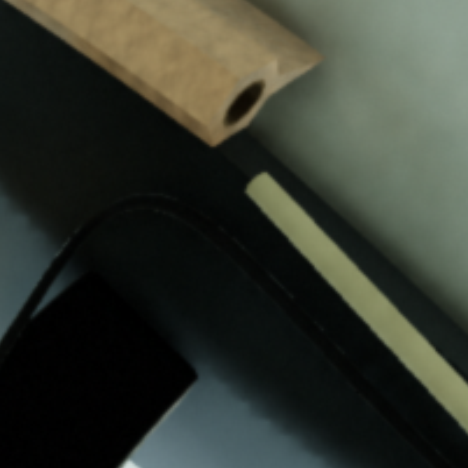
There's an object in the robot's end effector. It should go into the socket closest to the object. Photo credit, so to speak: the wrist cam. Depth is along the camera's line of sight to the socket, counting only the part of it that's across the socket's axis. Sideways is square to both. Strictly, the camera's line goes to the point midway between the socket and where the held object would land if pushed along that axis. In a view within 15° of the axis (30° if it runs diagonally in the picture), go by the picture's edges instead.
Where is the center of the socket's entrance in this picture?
(244, 103)

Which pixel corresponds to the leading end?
(257, 183)

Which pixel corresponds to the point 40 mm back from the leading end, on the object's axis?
(420, 357)

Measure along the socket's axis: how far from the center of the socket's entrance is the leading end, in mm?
11 mm

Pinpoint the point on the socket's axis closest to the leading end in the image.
(294, 140)

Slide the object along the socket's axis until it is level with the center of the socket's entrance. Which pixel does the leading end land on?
(207, 146)

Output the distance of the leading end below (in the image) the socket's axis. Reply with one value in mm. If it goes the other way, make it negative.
8

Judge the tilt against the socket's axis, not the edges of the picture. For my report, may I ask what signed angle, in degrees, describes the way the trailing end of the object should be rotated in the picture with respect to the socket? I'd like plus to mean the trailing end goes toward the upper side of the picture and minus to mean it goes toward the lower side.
+6.9°

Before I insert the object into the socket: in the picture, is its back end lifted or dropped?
Dropped

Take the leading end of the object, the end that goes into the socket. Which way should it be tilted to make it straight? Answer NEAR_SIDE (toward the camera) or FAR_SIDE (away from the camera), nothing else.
NEAR_SIDE

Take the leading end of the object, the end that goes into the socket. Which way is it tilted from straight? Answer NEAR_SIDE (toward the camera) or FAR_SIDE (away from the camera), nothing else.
FAR_SIDE

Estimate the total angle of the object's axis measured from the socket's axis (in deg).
14.5 deg
